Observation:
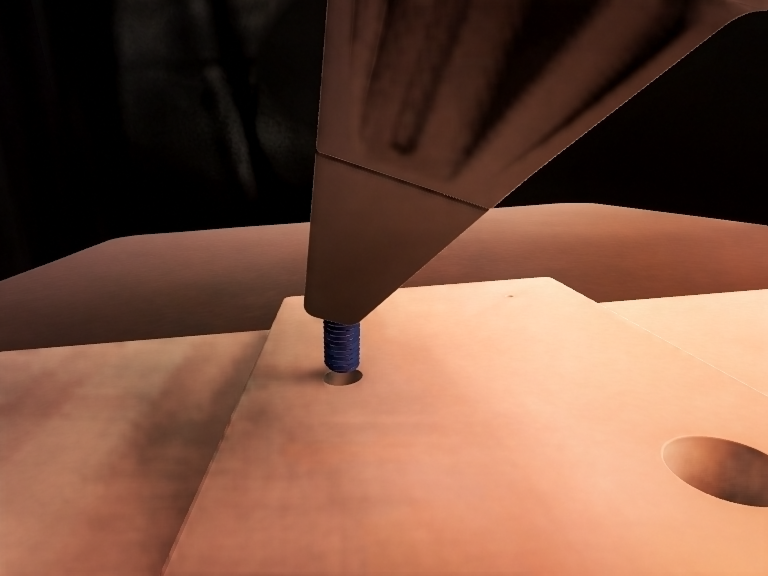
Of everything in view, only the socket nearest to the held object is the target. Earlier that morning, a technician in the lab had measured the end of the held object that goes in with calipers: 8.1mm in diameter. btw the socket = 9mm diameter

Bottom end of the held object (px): (341, 362)
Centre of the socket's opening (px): (342, 376)
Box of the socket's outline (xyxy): [323, 368, 362, 384]
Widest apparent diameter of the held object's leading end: 36 px
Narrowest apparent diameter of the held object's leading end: 21 px
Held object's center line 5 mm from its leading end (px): (341, 344)
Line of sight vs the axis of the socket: 65 deg
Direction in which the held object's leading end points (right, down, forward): [-0.04, 0.88, 0.47]
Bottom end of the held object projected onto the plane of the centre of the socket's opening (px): (343, 376)
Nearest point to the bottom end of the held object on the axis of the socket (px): (341, 362)
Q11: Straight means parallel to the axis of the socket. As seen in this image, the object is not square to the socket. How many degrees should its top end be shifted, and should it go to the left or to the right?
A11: 4 degrees, to the left
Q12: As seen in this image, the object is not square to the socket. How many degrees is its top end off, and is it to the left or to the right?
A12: 4 degrees, to the right
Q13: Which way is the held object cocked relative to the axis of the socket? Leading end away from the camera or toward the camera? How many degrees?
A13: Away, 13 deg
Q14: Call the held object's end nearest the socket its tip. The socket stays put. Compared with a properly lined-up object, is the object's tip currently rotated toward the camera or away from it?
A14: The tip is rotated 13° away from the camera.
